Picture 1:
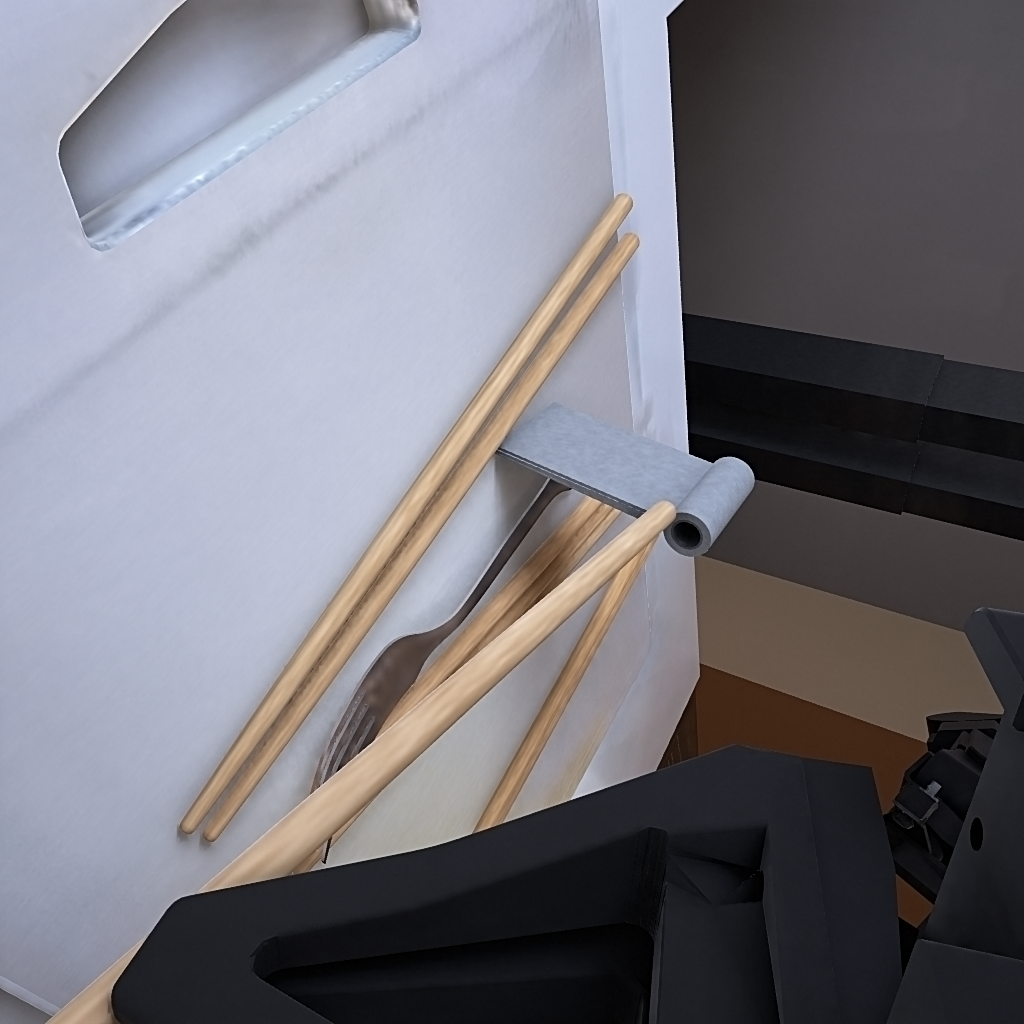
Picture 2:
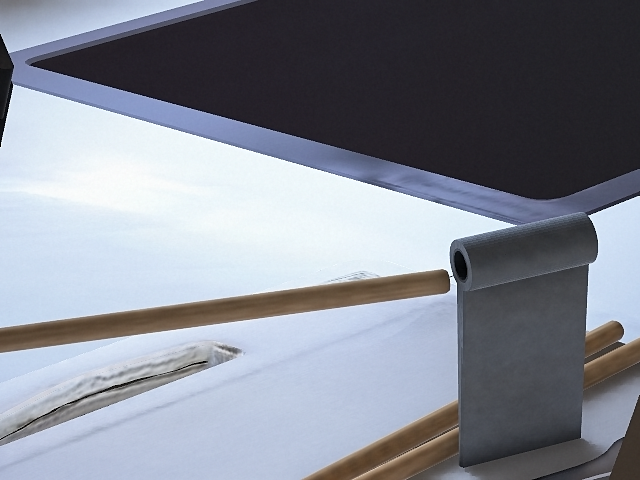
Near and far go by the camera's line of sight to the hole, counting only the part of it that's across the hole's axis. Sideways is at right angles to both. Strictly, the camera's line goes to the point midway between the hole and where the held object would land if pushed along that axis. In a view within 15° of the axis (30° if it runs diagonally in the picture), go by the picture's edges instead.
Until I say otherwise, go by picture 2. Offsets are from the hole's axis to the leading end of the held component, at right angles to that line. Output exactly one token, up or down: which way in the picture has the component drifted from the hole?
down
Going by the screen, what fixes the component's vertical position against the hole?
Bring it higher
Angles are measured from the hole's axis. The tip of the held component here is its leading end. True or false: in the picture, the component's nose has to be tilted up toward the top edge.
True
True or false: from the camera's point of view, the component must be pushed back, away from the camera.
False
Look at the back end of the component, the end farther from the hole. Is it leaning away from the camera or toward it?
Away
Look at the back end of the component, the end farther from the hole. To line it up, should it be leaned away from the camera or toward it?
Toward it
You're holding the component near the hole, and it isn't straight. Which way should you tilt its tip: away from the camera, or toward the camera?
away
